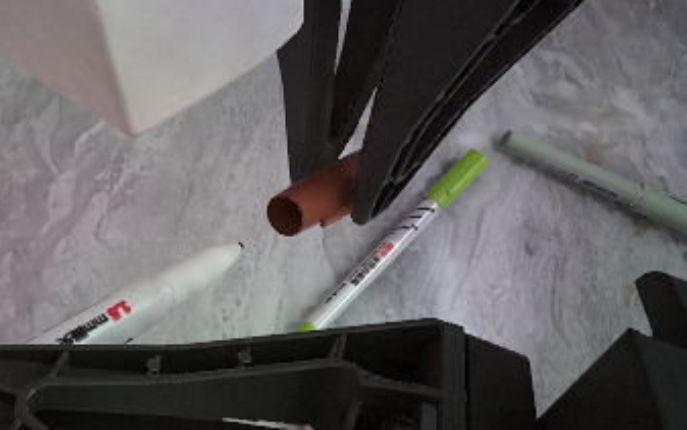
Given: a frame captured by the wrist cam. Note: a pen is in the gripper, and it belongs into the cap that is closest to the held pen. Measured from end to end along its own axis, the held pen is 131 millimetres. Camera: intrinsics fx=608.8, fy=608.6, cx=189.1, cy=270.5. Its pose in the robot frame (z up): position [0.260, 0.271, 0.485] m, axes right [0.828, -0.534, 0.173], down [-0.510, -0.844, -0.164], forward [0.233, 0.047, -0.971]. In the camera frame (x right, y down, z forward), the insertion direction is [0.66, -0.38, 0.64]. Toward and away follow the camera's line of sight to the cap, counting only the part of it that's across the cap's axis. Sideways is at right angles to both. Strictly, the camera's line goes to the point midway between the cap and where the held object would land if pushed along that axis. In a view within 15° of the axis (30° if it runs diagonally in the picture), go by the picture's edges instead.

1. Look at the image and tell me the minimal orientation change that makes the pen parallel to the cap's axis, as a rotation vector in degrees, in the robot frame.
[0, 0, 0]
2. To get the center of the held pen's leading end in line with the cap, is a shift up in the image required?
yes
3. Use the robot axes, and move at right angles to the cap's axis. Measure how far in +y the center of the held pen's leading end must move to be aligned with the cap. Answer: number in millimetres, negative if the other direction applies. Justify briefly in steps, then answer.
Move down in the image ≈ -0.9 mm, along [-0.03, -1.00, -0.05]
Move away from the camera ≈ -9.8 mm, along [-0.44, 0.06, -0.89]
y: -0.9 × -1.0 + -9.8 × 0.06 = 0.3 mm
Answer: 0.3
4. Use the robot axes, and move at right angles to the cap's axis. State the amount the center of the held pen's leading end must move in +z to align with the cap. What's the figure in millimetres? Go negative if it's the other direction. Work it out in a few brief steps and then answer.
Move down in the image ≈ -0.9 mm, along [-0.03, -1.00, -0.05]
Move away from the camera ≈ -9.8 mm, along [-0.44, 0.06, -0.89]
z: -0.9 × -0.05 + -9.8 × -0.89 = 8.8 mm
Answer: 8.8
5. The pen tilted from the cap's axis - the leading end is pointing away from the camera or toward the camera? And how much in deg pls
0°
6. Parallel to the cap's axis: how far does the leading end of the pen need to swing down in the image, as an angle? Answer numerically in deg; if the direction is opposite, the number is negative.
0
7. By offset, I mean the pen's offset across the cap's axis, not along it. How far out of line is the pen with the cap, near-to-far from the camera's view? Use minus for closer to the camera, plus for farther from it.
+9.8 mm
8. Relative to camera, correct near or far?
Near
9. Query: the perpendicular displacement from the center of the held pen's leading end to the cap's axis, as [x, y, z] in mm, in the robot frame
[4.4, 0.4, 8.8]
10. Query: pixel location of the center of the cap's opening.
(284, 215)
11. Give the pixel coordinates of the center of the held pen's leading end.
(242, 245)
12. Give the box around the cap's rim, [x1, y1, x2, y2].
[268, 196, 301, 234]
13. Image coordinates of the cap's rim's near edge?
(298, 207)
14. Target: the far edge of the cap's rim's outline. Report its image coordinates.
(271, 223)
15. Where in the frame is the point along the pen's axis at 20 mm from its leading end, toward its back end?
(187, 277)
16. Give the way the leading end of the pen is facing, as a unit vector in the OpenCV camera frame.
[0.66, -0.39, 0.64]
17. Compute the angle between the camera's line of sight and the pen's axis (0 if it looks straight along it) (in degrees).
45
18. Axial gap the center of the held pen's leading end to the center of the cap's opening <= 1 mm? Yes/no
no
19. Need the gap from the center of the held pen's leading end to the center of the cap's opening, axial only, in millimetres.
7.4
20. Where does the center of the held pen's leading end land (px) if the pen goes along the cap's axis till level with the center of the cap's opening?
(260, 234)
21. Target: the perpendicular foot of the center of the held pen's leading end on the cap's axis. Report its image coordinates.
(266, 226)
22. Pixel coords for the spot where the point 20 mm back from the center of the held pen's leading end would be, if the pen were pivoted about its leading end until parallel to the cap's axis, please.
(187, 277)
